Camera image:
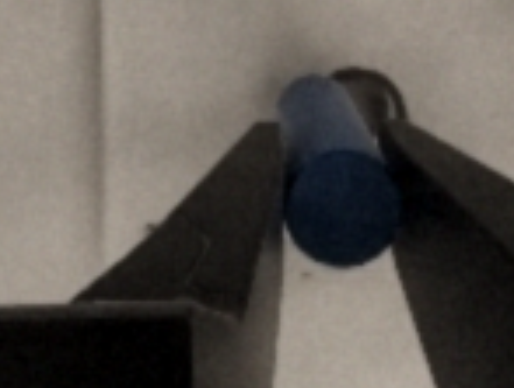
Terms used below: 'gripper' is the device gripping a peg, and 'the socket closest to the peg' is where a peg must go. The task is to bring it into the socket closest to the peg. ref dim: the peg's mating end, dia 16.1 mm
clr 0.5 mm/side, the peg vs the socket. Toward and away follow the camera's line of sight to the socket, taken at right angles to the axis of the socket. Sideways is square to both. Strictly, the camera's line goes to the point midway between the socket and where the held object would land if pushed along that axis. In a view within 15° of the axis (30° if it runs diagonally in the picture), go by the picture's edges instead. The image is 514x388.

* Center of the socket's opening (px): (357, 118)
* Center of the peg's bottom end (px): (314, 112)
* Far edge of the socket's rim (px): (373, 155)
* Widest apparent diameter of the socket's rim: 80 px
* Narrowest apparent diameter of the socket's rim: 78 px
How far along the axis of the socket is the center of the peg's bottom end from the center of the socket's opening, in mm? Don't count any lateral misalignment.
Can't tell exactly at this size: probably 0 to 8 mm. A closer look would settle it.
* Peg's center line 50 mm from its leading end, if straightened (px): (344, 205)
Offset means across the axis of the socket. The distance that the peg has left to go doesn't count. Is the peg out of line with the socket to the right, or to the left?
left
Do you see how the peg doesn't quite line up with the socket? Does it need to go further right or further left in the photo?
It needs to go further right.
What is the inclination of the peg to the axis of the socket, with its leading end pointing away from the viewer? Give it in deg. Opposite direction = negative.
-0.4
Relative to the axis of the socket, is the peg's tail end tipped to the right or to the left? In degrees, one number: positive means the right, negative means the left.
-0.2
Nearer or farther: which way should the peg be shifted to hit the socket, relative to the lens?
Farther
